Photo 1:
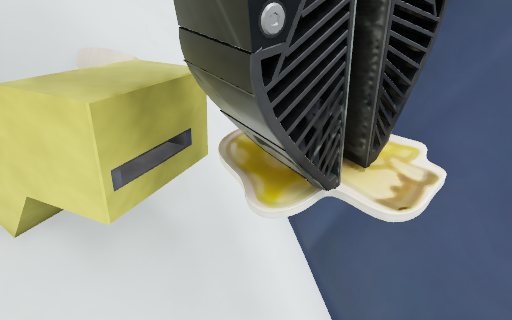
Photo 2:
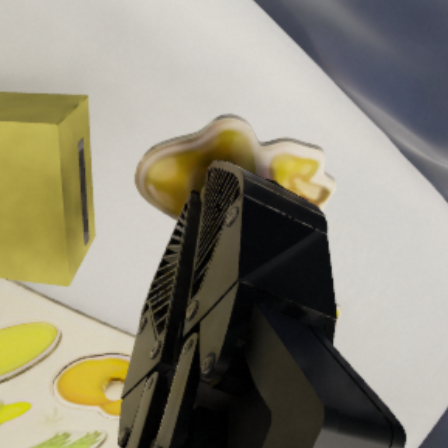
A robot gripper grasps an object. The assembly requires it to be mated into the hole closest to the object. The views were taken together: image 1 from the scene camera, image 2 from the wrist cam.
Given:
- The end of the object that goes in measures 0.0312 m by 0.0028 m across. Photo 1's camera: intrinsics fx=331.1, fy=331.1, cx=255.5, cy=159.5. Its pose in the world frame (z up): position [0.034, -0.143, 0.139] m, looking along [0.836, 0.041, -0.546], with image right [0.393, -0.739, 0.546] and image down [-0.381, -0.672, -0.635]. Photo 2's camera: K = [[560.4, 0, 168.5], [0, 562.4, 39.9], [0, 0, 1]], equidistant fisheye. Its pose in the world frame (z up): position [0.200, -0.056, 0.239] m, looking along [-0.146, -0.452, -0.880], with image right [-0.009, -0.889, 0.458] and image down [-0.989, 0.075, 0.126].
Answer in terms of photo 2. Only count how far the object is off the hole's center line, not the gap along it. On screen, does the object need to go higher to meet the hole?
No
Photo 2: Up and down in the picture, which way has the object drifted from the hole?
Up
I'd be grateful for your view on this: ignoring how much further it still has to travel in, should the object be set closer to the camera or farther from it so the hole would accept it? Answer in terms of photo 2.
farther
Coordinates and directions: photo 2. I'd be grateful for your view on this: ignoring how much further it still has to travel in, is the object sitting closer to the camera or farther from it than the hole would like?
closer
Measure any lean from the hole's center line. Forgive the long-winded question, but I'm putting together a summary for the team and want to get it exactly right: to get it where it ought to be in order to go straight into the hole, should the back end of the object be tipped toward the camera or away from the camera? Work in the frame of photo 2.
Away
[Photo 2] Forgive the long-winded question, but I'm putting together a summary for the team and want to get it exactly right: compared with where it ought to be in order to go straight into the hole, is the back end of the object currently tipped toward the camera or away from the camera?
Toward
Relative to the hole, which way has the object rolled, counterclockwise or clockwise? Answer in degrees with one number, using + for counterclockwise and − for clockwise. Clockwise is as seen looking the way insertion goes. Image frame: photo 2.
12
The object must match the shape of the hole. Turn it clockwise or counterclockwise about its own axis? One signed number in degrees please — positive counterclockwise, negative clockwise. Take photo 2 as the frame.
-12
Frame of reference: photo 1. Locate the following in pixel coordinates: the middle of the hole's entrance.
(157,155)
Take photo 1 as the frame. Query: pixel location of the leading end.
(222,142)
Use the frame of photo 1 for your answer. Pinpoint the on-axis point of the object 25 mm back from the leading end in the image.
(293,153)
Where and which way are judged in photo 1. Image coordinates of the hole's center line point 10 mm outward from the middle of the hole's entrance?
(182,161)
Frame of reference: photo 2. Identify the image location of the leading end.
(135,178)
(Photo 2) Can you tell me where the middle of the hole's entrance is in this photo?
(83,193)
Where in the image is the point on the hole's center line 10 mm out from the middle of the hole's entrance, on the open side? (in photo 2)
(110,195)
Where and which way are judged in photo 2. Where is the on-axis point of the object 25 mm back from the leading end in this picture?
(208,181)
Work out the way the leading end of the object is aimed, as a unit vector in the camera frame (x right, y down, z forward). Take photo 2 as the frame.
[-0.99, 0.00, 0.16]
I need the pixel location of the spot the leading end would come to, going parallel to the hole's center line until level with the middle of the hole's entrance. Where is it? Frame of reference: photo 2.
(78,175)
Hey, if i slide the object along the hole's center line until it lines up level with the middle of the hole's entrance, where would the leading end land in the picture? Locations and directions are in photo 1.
(173,131)
